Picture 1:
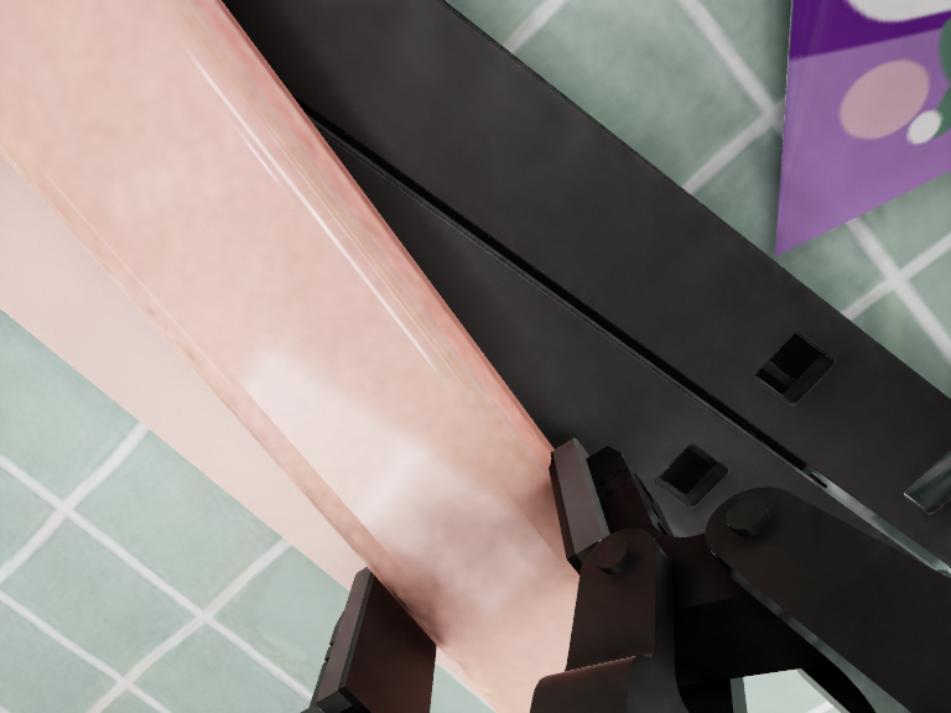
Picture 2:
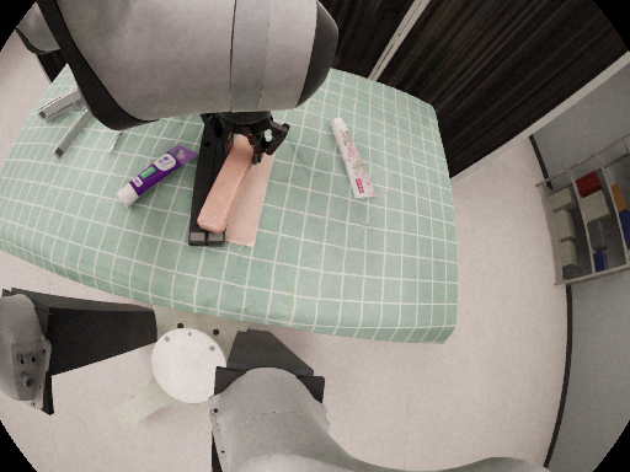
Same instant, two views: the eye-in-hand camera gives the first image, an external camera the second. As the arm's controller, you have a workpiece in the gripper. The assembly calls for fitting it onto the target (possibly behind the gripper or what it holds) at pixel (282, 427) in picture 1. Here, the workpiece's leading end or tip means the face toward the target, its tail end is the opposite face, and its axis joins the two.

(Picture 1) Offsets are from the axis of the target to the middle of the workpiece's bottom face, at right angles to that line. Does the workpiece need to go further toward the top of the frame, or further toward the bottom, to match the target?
Further toward the bottom

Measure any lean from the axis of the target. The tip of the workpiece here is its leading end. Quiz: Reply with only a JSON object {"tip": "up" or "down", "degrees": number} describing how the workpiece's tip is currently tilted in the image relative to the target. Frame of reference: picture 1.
{"tip": "down", "degrees": 2}

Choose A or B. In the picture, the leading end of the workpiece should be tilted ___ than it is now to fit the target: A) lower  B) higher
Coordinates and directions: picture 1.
B

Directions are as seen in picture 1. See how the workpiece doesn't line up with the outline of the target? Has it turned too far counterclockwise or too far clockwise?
clockwise

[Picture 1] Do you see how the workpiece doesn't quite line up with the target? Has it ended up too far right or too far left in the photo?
It's ended up too far right.
